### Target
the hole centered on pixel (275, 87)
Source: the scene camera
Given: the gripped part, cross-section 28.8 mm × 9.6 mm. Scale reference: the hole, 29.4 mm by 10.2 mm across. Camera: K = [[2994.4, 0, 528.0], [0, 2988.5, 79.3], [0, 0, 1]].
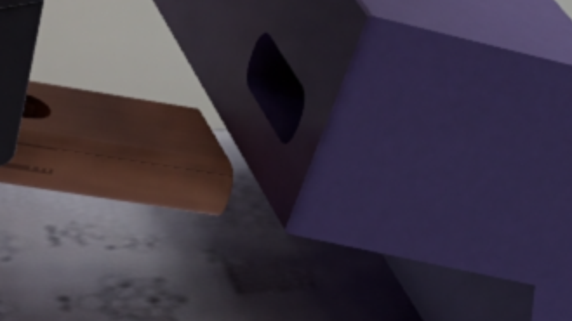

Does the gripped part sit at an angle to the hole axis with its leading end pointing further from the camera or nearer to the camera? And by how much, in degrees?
0 degrees
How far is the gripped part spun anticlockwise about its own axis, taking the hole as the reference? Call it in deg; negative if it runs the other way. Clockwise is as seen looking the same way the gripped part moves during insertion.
0
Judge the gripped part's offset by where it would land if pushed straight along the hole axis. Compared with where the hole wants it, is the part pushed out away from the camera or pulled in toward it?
Pushed out
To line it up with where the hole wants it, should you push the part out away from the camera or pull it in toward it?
Pull in
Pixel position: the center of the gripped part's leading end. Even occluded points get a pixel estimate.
(207, 161)
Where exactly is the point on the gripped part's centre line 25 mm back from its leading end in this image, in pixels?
(67, 138)
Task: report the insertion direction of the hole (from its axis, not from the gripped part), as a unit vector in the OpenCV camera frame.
[0.87, 0.21, 0.44]
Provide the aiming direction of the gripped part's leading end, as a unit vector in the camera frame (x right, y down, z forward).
[0.89, 0.16, 0.44]
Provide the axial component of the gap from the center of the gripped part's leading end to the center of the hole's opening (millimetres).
1.5 mm
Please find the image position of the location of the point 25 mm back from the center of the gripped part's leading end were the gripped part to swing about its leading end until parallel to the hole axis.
(68, 130)
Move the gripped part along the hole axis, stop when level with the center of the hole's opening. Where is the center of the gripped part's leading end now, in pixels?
(215, 162)
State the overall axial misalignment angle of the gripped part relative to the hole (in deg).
3 degrees
